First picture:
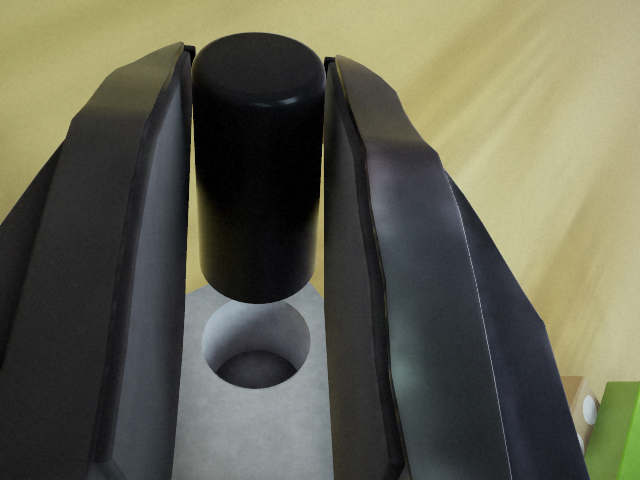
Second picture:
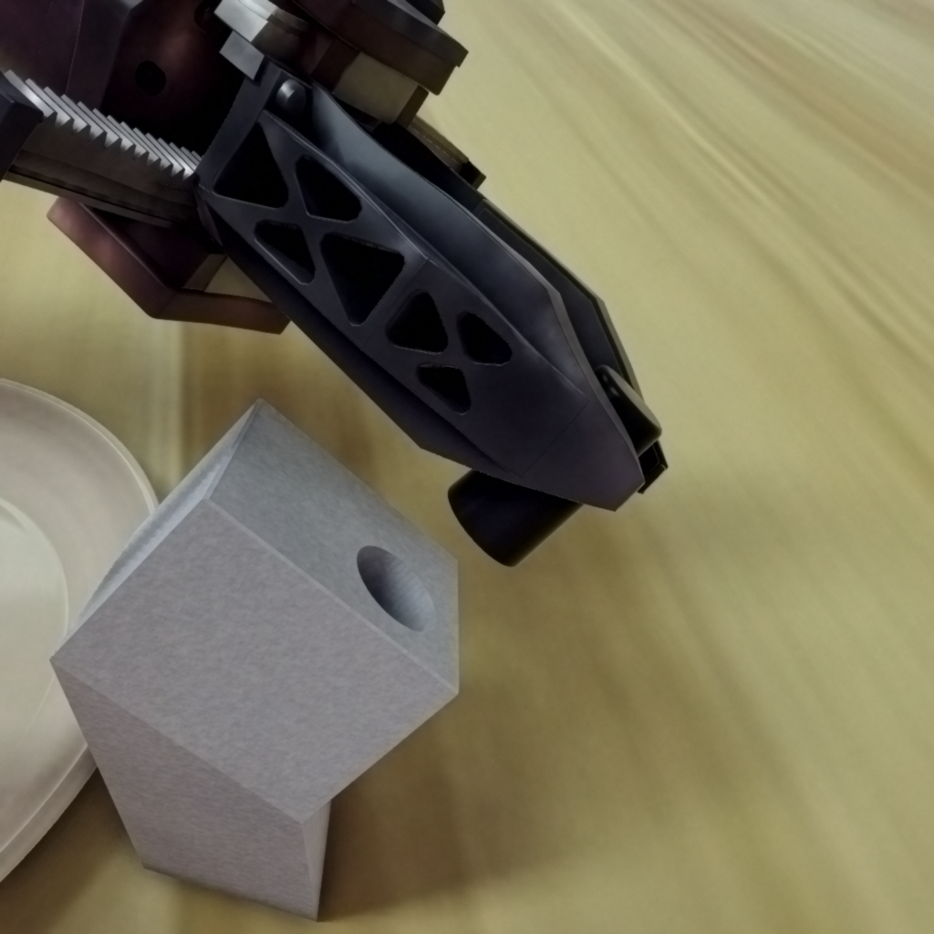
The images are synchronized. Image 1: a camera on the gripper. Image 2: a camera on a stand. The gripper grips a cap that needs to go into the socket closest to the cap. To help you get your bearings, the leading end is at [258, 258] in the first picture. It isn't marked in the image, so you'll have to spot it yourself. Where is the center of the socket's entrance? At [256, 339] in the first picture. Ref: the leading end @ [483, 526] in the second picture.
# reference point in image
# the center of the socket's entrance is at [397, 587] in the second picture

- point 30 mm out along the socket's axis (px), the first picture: [256, 209]
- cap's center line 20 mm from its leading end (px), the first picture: [259, 144]
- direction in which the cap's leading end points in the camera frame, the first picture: [-0.08, 0.67, 0.73]
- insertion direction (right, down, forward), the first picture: [-0.08, 0.66, 0.75]
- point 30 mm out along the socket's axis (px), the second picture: [530, 467]
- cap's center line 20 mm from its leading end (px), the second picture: [579, 443]
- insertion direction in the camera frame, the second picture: [-0.70, 0.65, 0.29]
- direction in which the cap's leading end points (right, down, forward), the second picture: [-0.71, 0.63, 0.30]
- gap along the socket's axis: 18.3 mm
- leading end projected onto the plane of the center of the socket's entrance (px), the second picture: [403, 597]
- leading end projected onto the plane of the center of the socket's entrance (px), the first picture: [258, 328]
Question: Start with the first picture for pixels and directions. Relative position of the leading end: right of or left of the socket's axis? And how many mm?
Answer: 0.3 mm right
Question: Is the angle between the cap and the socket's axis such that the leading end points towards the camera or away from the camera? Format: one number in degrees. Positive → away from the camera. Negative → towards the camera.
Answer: -1
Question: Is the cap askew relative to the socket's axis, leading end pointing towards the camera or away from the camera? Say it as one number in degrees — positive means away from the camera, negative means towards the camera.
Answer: -1
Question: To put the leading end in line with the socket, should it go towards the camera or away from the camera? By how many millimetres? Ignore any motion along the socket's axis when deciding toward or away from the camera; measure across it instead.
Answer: 1.9 mm towards
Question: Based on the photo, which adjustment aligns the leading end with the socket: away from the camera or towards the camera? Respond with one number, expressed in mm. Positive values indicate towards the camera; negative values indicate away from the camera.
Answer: 1.9
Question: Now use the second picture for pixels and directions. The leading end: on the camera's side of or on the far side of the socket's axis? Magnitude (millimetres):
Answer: 0.6 mm to the camera's side
